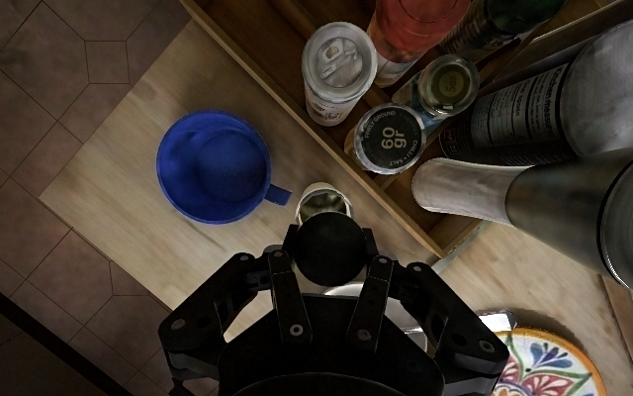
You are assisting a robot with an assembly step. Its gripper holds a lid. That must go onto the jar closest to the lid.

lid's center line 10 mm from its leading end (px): (329, 248)

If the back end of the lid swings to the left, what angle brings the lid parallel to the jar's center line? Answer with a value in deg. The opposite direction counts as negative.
-2

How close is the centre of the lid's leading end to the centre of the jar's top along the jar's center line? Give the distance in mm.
Hard to tell from nearly end-on: about 0 to 15 mm. A side view would help.
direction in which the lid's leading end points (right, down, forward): [0.04, -0.01, 1.00]
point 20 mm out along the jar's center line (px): (327, 227)
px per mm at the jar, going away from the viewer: 1.3

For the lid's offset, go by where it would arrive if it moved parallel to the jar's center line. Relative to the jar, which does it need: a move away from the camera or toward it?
toward

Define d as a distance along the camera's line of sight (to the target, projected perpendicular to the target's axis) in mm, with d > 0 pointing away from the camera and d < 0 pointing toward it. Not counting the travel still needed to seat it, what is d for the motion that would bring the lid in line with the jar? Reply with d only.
-16.9
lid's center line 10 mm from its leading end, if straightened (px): (330, 249)

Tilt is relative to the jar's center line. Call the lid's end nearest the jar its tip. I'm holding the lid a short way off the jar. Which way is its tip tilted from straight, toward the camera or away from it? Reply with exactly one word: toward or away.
away
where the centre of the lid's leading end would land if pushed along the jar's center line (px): (329, 242)
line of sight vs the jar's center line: 13°
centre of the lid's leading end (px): (329, 245)
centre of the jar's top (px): (325, 221)
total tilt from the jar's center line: 8°
